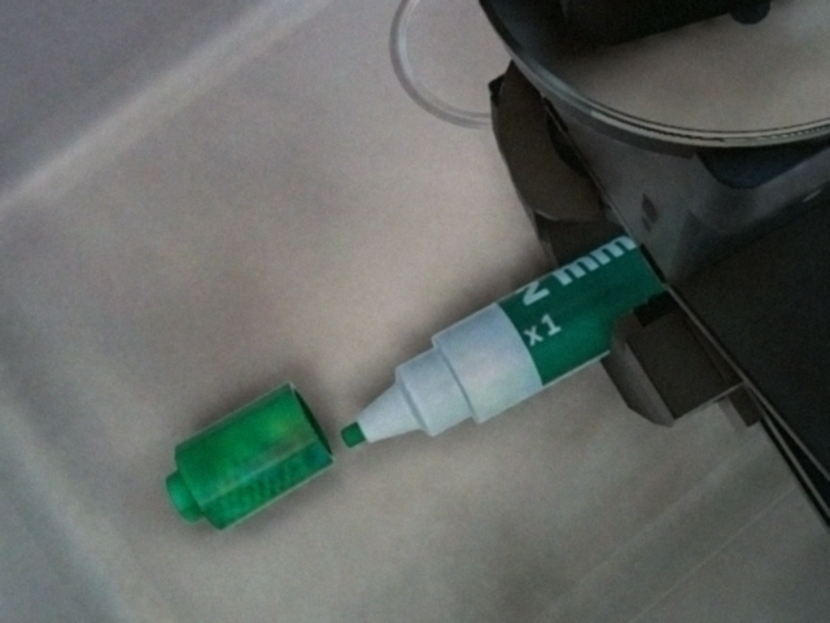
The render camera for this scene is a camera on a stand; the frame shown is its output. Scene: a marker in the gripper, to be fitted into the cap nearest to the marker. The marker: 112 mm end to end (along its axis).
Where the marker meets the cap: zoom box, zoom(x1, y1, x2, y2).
zoom(260, 320, 510, 570)
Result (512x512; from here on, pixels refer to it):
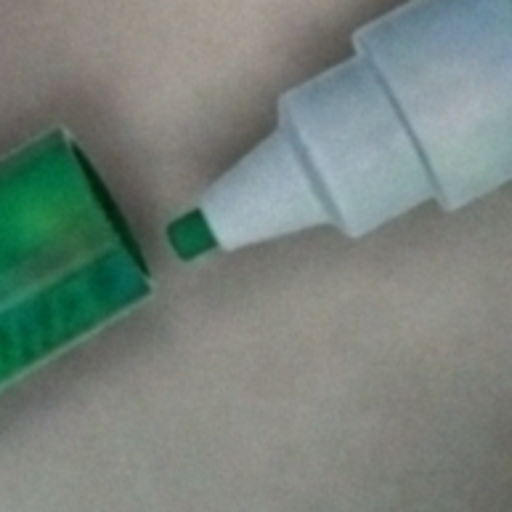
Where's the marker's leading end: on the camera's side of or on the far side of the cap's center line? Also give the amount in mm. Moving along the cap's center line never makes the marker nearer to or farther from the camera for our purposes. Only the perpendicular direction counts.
Unclear from this view: probably between 11.0 mm to the camera's side and 0.0 mm. A closer look or another angle would help.
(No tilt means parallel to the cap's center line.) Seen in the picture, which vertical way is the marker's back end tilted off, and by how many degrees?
Down, 2°
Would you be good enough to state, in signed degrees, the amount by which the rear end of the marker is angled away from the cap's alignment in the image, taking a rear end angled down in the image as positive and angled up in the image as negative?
+2°
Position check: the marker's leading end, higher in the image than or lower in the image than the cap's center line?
lower
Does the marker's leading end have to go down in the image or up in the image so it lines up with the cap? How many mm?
5.4 mm up
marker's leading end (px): (173, 245)
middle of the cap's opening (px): (110, 208)
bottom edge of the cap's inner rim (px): (150, 279)
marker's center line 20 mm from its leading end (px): (379, 133)
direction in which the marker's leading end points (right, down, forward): [-0.88, 0.47, -0.06]
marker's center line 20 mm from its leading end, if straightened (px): (375, 125)
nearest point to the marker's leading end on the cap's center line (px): (144, 188)
